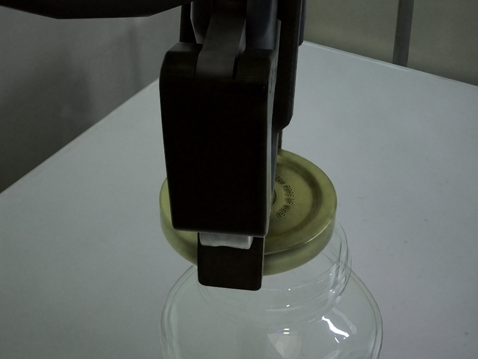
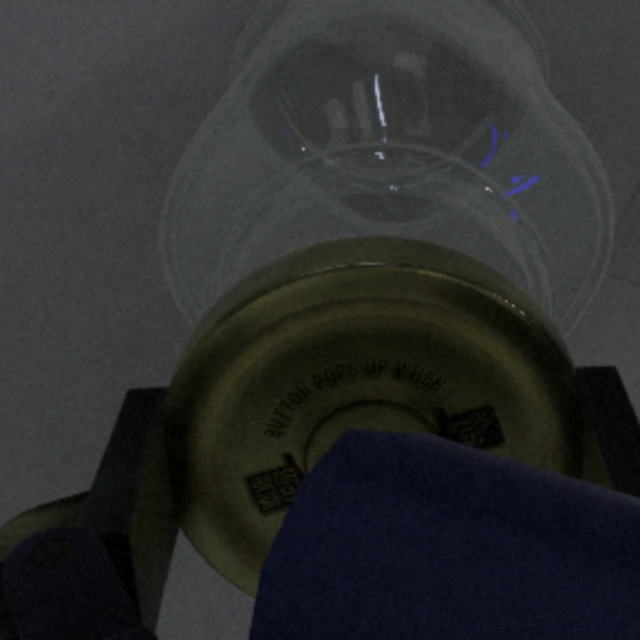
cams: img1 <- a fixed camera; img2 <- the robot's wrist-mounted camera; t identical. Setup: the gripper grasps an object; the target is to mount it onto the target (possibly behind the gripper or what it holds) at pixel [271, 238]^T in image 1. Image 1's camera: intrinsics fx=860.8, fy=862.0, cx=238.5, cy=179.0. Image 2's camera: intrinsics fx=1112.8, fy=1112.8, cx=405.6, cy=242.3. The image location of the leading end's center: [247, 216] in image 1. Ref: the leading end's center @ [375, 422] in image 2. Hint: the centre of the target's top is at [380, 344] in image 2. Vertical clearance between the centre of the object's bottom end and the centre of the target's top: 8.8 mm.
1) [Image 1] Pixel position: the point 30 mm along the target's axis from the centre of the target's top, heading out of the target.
[273, 174]

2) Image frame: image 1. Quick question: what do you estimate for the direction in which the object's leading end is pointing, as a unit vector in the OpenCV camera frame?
[-0.01, 0.80, 0.61]

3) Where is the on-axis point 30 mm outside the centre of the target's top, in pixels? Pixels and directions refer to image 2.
[378, 450]

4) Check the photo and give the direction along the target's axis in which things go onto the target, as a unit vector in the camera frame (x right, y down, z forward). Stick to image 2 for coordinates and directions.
[-0.01, -0.41, 0.91]

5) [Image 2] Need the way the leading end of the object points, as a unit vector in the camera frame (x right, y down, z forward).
[-0.03, -0.39, 0.92]

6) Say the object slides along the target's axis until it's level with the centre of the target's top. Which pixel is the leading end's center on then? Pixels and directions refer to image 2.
[376, 393]

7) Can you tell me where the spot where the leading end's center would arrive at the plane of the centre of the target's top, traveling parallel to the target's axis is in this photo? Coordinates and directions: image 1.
[247, 234]

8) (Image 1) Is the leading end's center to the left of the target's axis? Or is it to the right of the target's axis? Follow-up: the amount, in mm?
9.2 mm left

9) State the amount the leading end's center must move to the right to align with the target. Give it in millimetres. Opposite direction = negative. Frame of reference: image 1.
9.2

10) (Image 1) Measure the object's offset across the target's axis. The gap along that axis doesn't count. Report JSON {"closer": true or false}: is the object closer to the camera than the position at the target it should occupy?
{"closer": false}

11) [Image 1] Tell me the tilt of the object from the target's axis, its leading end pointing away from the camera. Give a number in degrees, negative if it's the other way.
1

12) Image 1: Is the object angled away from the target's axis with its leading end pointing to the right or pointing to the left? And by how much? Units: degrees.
1° left

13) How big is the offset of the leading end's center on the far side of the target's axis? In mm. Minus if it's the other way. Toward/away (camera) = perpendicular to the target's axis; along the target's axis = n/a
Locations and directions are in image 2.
9.4

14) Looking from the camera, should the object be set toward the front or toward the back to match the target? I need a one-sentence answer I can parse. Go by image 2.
It should be set toward the front.
